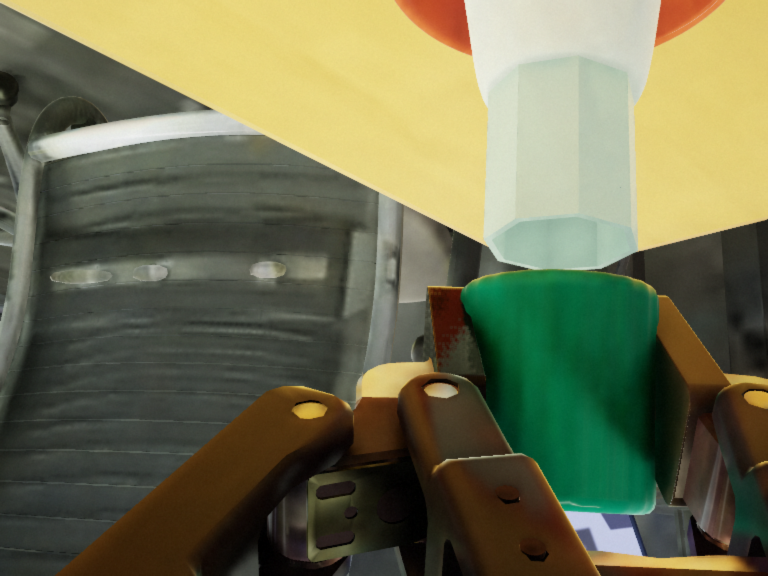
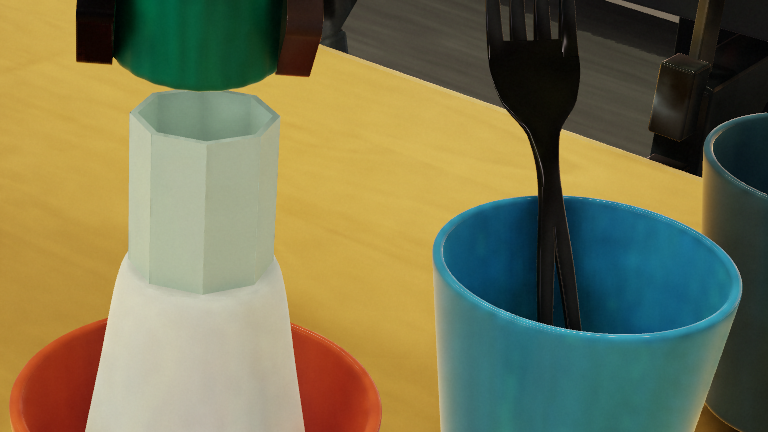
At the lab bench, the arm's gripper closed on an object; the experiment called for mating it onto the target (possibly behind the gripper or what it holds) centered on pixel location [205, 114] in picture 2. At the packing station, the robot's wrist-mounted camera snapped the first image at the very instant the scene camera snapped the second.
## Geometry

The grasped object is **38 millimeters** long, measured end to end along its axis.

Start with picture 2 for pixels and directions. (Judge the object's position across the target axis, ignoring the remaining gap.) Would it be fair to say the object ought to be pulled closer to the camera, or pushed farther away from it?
pulled
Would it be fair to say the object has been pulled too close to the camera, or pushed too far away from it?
pushed
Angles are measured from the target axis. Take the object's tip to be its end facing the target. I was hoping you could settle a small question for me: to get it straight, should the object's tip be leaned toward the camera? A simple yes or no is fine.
Yes
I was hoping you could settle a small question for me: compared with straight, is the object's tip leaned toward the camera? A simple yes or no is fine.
No
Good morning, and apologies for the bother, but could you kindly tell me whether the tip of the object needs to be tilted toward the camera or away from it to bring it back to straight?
Toward
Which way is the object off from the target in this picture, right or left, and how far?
Left, 2 mm
